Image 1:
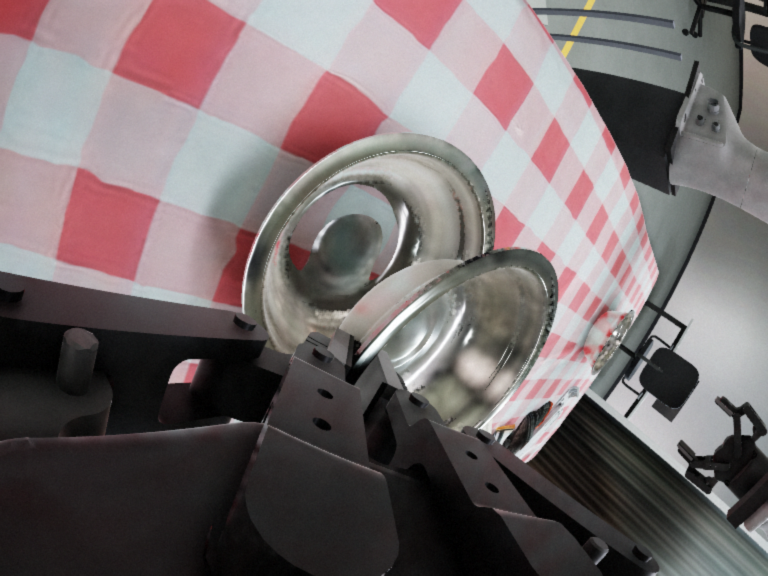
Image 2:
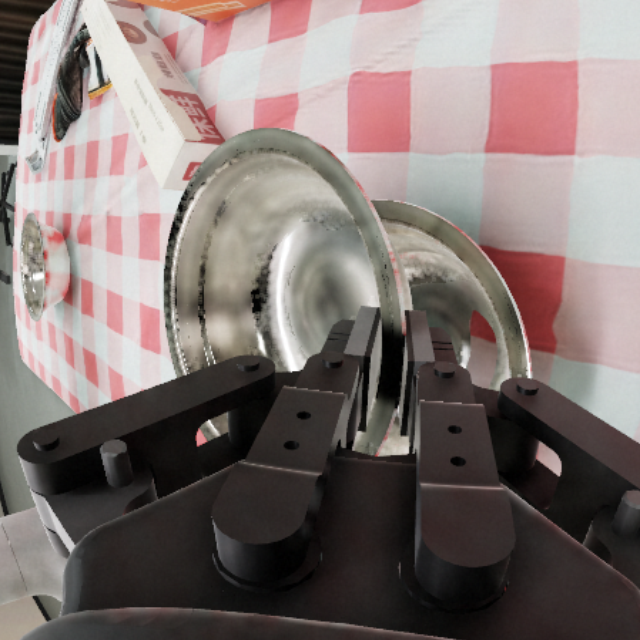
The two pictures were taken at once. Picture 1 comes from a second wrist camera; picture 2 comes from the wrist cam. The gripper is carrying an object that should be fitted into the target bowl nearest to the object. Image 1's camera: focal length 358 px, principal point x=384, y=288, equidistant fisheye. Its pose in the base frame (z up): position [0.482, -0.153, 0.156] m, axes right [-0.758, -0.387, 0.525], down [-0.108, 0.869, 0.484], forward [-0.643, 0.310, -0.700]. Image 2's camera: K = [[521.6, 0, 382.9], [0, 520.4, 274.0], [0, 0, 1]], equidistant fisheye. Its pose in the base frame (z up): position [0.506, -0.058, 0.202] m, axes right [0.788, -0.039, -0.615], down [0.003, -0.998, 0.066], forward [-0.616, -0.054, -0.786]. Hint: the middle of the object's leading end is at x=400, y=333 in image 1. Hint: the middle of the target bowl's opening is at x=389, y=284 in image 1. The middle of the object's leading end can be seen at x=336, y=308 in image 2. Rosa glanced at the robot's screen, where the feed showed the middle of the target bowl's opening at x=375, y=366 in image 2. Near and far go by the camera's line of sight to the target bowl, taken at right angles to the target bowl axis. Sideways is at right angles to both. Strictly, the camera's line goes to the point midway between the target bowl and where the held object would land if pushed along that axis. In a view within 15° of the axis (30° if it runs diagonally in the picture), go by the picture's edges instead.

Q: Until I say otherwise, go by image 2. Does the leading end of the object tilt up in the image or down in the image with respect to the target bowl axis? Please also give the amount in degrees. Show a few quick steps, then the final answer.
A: Leading end at x=336, y=308
30 mm back along its center line: x=279, y=315
If it were straight, that would be at x=280, y=317
The difference has a component of 1.4 px up in the image
At about 2.7 px/mm, that's 1.4 / 2.7 = 0.5 mm
Its rear end leans asin(0.5 / 30) = 1° that way, so its leading end points down in the image
=> Down, 1°
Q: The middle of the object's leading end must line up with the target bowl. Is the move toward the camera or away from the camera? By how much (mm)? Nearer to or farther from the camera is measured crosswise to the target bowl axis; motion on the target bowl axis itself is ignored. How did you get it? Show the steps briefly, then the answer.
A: Image 2: leading end at x=336, y=308, target bowl at x=375, y=366
Image 1: leading end at x=400, y=333, target bowl at x=389, y=284
Let g be the gap along the axis, d the offset away from image 2's camera, and s the offset downward in image 2
s ≈ -26.7 mm
In image 2 it looks 8.1 mm out along the axis: 0.66 g + 0.75 d + 0.07 s = 8.1
In image 1 it looks 14.6 mm across the axis (down is positive): -0.63 d - 0.78 s = 14.6
Solving: g = 3.9 mm, d = 9.9 mm
=> Toward, 9.9 mm
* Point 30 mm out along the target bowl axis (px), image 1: x=430, y=320
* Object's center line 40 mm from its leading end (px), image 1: x=451, y=385
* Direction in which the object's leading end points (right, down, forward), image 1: [-0.53, -0.50, 0.69]
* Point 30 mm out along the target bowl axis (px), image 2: x=323, y=382
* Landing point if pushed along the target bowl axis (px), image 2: x=342, y=306
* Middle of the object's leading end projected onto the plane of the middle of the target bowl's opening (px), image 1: x=395, y=328
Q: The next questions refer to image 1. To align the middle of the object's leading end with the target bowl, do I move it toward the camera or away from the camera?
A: Toward
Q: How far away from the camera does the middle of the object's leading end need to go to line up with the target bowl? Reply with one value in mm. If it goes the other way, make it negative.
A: -25.3
